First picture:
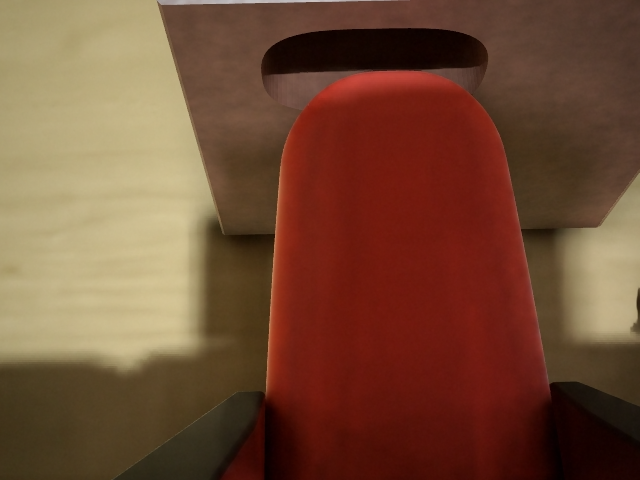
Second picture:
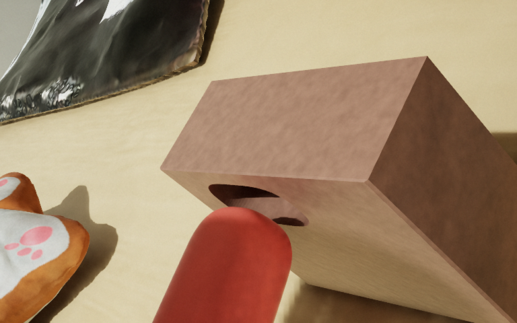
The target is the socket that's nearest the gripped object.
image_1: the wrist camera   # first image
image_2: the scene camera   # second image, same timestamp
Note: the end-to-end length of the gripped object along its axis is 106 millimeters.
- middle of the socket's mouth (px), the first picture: (373, 73)
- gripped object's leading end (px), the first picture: (386, 85)
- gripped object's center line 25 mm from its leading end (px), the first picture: (395, 232)
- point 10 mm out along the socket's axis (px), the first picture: (376, 124)
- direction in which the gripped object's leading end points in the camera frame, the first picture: [-0.03, -0.95, 0.31]
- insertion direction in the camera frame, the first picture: [-0.02, -0.90, 0.43]
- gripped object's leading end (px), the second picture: (254, 213)
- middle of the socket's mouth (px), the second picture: (256, 205)
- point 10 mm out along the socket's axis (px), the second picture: (241, 234)
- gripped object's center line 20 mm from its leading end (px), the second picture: (229, 278)
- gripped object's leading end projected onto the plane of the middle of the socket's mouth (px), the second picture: (259, 204)
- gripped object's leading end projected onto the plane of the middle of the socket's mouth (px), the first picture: (385, 70)

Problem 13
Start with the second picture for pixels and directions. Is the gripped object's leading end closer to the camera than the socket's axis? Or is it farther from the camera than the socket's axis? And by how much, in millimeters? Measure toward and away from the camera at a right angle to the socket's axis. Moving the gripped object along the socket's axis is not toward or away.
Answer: 1.9 mm closer

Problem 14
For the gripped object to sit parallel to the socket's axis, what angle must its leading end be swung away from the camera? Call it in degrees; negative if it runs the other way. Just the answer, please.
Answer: +4.0

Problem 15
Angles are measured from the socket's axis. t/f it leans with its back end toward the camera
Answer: false

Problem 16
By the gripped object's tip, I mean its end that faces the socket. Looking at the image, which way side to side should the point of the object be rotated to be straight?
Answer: Right

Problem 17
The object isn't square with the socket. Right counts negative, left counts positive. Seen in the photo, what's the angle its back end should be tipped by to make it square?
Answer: 6.4°
